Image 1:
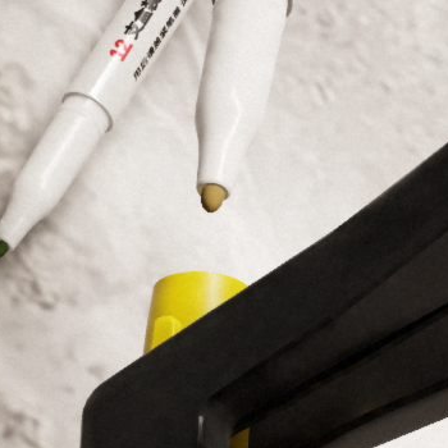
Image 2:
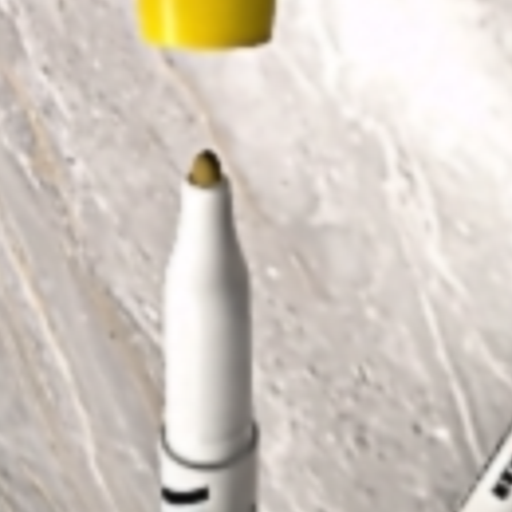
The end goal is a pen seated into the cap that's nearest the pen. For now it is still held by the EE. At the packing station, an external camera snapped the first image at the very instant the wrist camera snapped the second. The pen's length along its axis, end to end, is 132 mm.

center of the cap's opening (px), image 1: [202, 291]
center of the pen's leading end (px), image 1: [209, 211]
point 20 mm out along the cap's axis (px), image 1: [215, 130]
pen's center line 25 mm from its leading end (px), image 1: [243, 45]
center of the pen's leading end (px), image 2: [206, 150]
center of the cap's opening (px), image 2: [207, 38]
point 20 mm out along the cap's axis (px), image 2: [207, 261]
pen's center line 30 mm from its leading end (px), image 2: [209, 415]
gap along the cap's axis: 9.8 mm
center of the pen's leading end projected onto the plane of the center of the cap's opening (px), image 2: [206, 38]
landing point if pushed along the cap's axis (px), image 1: [203, 292]

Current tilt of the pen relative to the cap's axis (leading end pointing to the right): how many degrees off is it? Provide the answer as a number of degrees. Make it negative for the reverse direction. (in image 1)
-5.6

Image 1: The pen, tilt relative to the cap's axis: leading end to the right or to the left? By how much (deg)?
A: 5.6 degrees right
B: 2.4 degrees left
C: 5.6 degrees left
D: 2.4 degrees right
C

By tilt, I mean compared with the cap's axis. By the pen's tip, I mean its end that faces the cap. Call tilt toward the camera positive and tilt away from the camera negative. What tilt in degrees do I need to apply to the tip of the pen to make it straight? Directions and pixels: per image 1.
-10.9°

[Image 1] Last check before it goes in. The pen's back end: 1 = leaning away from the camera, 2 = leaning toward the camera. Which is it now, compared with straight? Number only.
1
